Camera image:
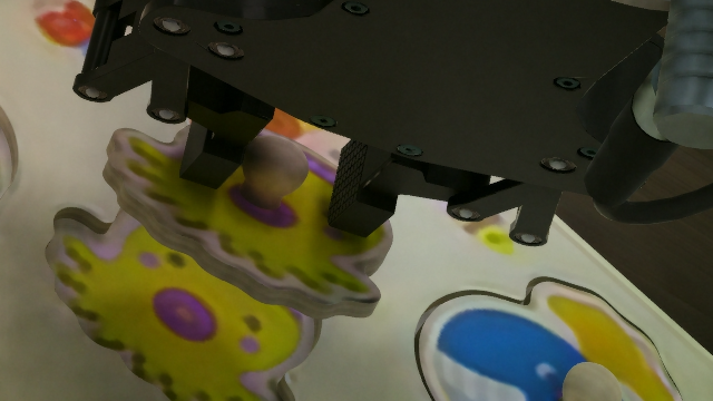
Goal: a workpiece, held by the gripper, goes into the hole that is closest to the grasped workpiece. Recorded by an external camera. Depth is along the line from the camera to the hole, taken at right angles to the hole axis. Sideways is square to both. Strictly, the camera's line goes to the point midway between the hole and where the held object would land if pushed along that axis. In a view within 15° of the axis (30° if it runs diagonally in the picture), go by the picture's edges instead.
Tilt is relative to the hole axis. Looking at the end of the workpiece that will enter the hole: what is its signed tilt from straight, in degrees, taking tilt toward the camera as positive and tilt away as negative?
11°

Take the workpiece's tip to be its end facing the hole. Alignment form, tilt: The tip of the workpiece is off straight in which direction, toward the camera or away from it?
The tip is off straight by 11° toward the camera.

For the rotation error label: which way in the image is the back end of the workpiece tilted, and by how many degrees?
Left, 7°

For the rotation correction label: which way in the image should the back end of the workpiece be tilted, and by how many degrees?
Right, 7°

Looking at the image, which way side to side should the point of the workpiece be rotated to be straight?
Left

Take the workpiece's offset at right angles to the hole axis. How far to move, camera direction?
3.3 mm away from the camera.

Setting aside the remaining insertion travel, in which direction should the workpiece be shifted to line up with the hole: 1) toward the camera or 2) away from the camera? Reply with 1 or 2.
2
